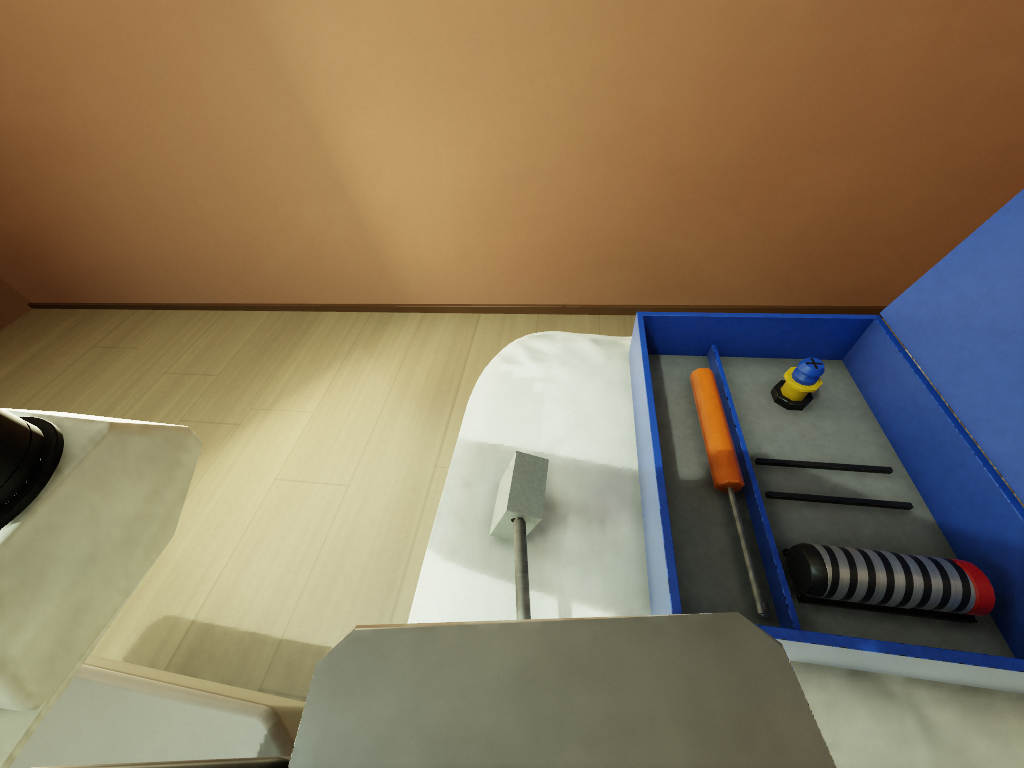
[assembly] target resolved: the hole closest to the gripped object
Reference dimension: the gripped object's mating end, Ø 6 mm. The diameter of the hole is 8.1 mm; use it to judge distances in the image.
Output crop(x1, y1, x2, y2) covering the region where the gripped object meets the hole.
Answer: crop(450, 490, 550, 590)
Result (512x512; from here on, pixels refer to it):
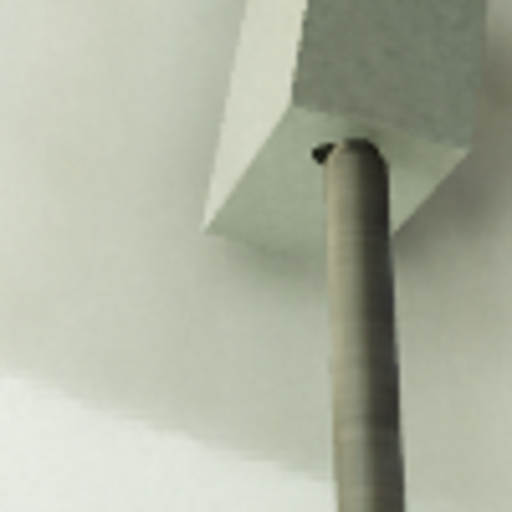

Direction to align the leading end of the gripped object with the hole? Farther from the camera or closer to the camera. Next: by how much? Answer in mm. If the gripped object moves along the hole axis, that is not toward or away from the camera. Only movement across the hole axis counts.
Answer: 6 mm farther

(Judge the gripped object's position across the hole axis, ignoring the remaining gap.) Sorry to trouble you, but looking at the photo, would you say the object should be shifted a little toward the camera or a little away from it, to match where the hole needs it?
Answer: away

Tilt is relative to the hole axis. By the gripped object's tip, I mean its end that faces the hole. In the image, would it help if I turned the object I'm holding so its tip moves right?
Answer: Yes

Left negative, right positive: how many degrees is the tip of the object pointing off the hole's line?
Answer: -11°
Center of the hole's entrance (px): (352, 160)
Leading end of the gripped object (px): (354, 144)
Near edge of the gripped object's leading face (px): (356, 134)
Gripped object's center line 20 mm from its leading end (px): (364, 370)
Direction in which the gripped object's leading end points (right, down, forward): [-0.03, -0.76, 0.64]

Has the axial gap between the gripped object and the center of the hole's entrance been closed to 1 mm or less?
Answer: Yes
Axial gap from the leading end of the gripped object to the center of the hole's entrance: 1 mm
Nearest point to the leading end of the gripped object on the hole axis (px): (351, 166)
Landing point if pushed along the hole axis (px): (355, 139)
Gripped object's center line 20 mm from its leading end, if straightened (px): (321, 366)
